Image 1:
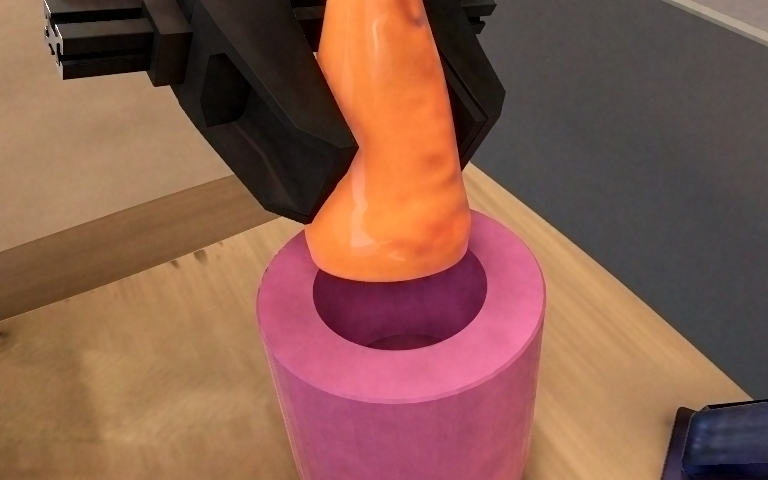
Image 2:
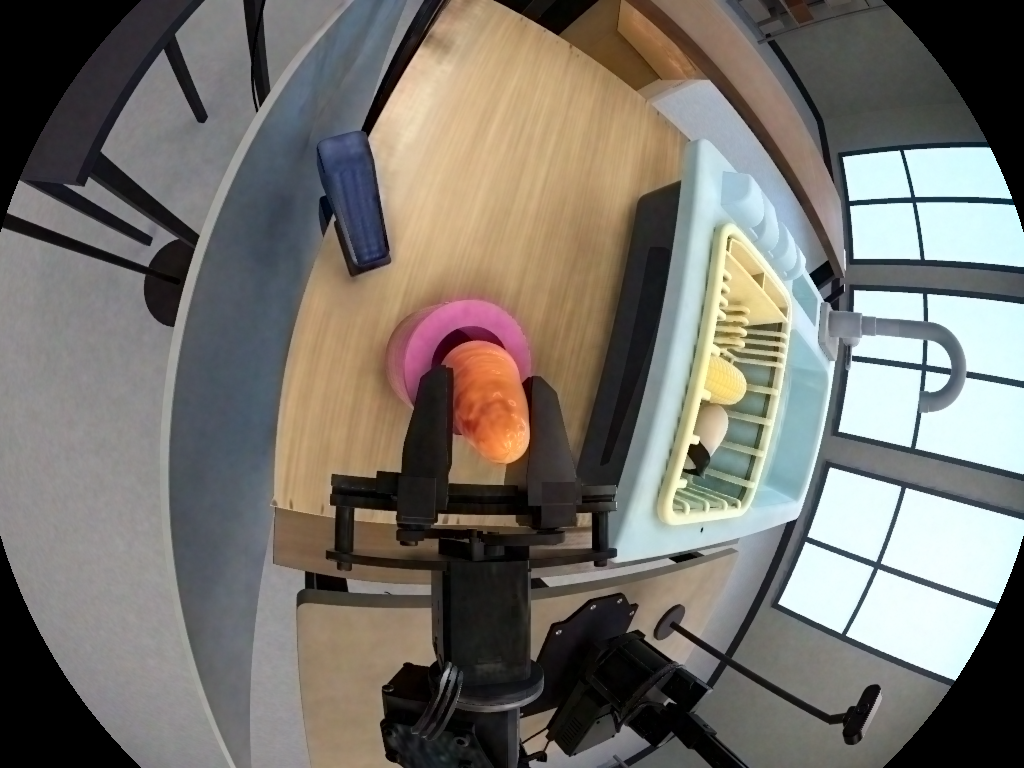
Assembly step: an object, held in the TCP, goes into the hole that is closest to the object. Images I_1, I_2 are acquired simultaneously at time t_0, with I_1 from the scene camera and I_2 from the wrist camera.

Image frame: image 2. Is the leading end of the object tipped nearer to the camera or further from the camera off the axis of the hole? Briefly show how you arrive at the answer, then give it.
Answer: Leading end at (475, 376)
50 mm back along its center line: (502, 436)
If it were straight, that would be at (541, 395)
The difference has a component of 21.6 px nearer to the camera
At about 2.91 px/mm, that's 21.6 / 2.91 = 7.4 mm
Its rear end leans asin(7.4 / 50) = 9° that way, so its leading end points further from the camera
Final answer: Further
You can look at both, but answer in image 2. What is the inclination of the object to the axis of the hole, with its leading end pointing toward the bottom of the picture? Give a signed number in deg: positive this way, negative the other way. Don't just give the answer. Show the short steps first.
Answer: Leading end at (475, 376)
50 mm back along its center line: (502, 436)
If it were straight, that would be at (541, 395)
The difference has a component of 49.3 px toward the bottom of the picture
At about 3.41 px/mm, that's 49.3 / 3.41 = 14.5 mm
Its rear end leans asin(14.5 / 50) = 17° that way, so its leading end points toward the top of the picture
Final answer: -17
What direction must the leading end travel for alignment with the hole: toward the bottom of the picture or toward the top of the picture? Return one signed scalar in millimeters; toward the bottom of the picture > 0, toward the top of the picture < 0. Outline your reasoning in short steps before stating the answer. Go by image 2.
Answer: Leading end at (475, 376), hole at (471, 368)
Gap along the axis ≈ 5.9 mm
Pushed straight in, it lands at (470, 375)
Its miss has a component of 7.0 px toward the bottom of the picture
Scale that way ≈ 2.34 px/mm
Offset = 7.0 / 2.34 = 3.0 mm
Final answer: -3.0
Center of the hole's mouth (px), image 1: (399, 283)
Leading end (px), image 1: (389, 254)
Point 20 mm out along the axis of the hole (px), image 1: (393, 206)
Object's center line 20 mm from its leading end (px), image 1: (383, 159)
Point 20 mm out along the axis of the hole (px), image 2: (491, 372)
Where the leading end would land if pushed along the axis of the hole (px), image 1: (391, 275)
